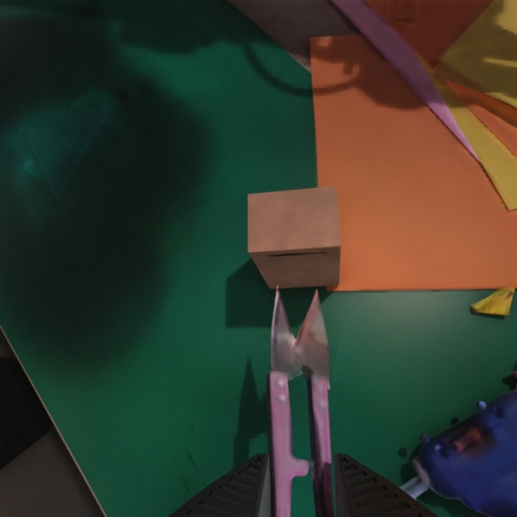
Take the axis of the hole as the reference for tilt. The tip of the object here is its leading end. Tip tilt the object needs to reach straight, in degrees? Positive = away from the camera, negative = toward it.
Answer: -13°
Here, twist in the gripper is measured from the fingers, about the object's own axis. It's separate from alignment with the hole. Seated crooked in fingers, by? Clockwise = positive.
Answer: +20°
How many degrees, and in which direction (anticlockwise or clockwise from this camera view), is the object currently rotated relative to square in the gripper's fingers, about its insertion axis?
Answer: 20°, clockwise
